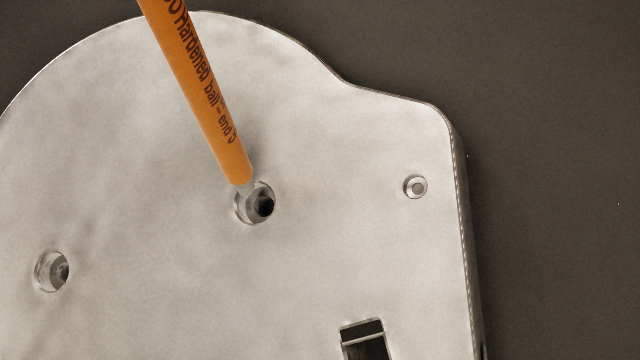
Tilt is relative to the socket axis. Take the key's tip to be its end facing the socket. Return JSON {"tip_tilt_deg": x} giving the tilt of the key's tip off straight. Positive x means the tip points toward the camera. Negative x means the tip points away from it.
{"tip_tilt_deg": -7}

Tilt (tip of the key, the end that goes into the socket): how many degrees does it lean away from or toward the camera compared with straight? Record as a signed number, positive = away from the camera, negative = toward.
7°

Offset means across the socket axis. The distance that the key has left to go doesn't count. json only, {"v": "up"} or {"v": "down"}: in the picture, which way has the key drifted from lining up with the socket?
{"v": "up"}

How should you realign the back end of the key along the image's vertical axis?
Tilt it down

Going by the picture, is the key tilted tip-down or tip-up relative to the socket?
tip-down

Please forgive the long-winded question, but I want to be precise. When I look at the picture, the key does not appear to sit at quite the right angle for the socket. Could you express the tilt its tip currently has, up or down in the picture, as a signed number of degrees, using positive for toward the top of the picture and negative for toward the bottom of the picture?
-18°

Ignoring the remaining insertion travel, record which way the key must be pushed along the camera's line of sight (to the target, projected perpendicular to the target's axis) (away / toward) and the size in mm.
Toward, 2.3 mm

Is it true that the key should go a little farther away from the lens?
No

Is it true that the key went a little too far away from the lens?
Yes
